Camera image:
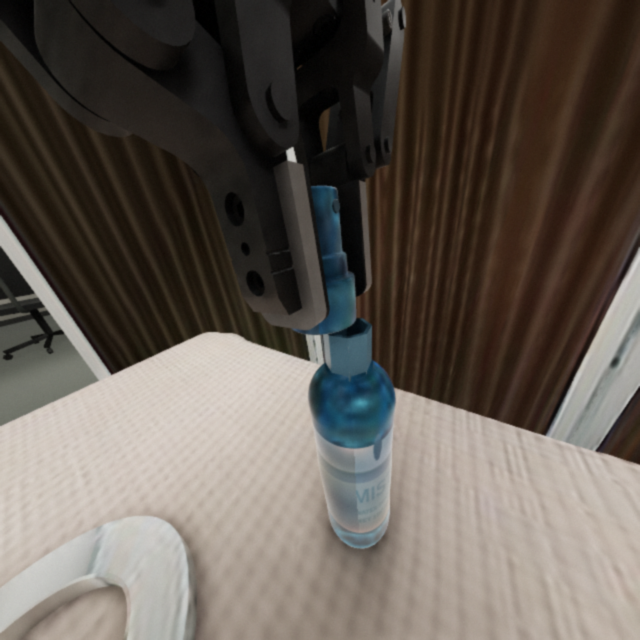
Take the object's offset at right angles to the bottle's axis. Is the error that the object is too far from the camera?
No
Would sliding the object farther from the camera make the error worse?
No
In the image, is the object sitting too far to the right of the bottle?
No
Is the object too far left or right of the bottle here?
left
